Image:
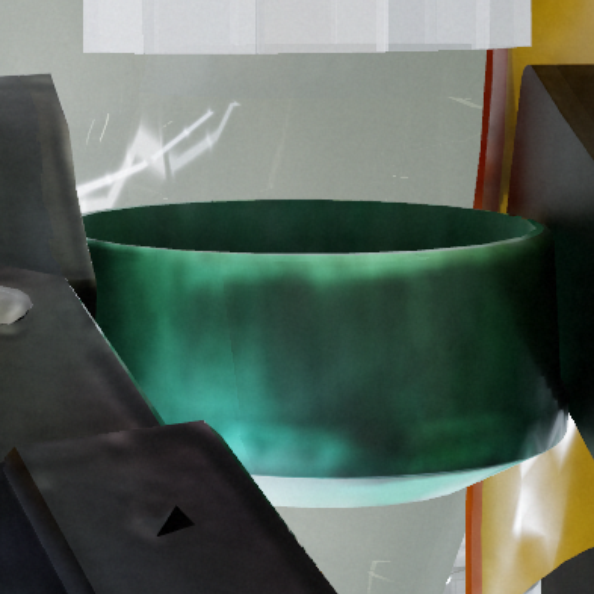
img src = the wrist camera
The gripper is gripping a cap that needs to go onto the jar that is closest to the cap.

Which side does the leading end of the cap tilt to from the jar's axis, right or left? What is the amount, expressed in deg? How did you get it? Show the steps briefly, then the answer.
Leading end at [296, 223]
10 mm back along its center line: [296, 346]
If it were straight, that would be at [298, 346]
The difference has a component of 1.8 px left
At about 12.46 px/mm, that's 1.8 / 12.46 = 0.1 mm
Its tail end leans asin(0.1 / 10) = 1° that way, so its leading end points right
Answer: right, 1°
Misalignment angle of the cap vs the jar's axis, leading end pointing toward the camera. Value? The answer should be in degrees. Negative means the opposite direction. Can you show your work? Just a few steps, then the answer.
Leading end at [296, 223]
10 mm back along its center line: [296, 346]
If it were straight, that would be at [298, 346]
The difference has a component of 0.1 px away from the camera
At about 2.07 px/mm, that's 0.1 / 2.07 = 0.0 mm
Its tail end leans asin(0.0 / 10) = 0° that way
Answer: 0
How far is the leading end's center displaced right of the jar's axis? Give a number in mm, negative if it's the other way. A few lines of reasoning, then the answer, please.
Leading end at [296, 223], jar at [299, 49]
Gap along the axis ≈ 13.9 mm
Pushed straight on, it lands at [293, 50]
Its miss has a component of 6.2 px left
Scale that way ≈ 12.53 px/mm
Offset = 6.2 / 12.53 = 0.5 mm
Answer: -0.5
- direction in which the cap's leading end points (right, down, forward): [-0.01, -1.00, -0.07]
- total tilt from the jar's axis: 1°
